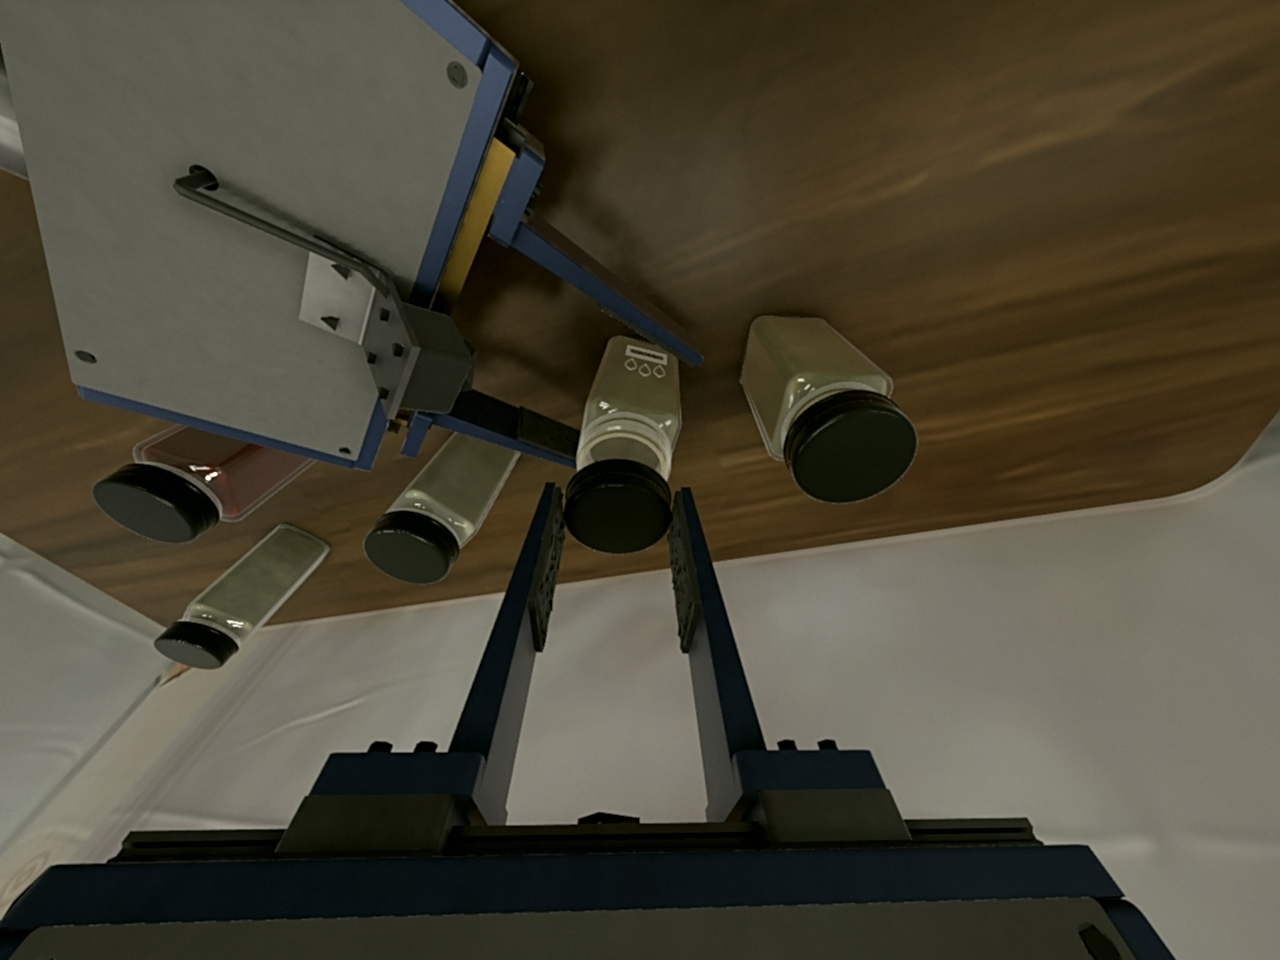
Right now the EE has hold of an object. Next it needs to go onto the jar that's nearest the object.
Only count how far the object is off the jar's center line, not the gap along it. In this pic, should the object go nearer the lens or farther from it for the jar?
Nearer

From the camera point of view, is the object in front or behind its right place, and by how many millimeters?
Behind, 9.0 mm

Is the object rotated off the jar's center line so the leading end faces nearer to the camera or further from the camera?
Nearer

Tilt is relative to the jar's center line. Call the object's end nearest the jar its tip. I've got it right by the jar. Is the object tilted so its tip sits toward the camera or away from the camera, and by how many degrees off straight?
Tip toward the camera, 5°
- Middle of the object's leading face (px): [618, 498]
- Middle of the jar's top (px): [622, 472]
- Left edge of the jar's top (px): [576, 465]
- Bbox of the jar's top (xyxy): [576, 432, 668, 506]
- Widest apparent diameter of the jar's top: 92 px
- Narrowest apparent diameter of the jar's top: 74 px
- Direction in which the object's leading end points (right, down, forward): [0.00, -0.67, 0.74]
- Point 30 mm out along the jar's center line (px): [613, 525]
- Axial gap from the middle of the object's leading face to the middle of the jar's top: 5.4 mm
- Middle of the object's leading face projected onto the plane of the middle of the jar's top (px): [619, 490]
